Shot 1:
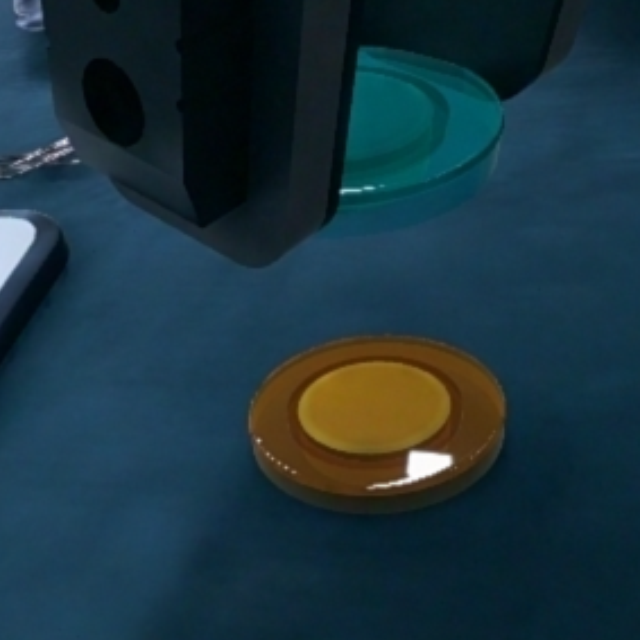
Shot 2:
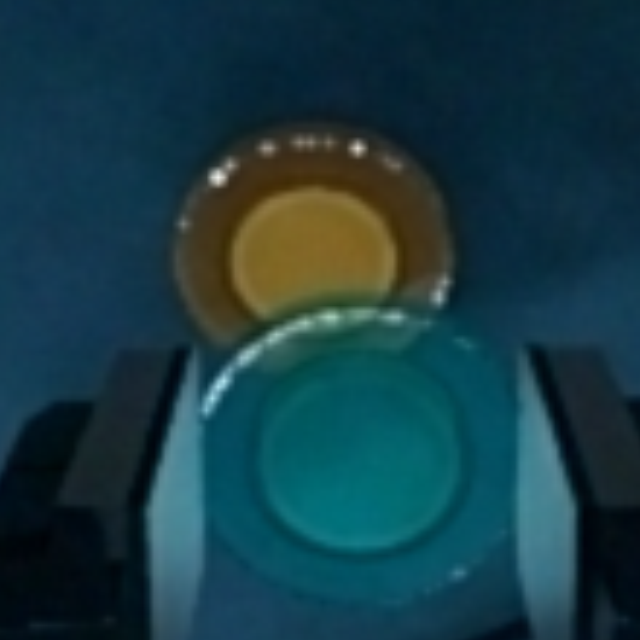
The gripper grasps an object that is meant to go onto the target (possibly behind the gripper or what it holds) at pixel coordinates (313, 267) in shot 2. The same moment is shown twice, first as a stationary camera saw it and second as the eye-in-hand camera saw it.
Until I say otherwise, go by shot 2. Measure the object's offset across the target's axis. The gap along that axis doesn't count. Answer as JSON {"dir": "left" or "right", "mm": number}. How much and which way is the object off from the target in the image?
{"dir": "right", "mm": 4}

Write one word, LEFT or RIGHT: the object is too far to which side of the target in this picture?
RIGHT

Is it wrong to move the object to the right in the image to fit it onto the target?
Yes

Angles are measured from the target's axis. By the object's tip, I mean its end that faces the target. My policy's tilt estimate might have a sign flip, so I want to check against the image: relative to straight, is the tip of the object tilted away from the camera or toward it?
The tip is tilted away from the camera.

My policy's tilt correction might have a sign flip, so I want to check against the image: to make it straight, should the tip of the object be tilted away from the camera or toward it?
The tip should be tilted toward the camera.
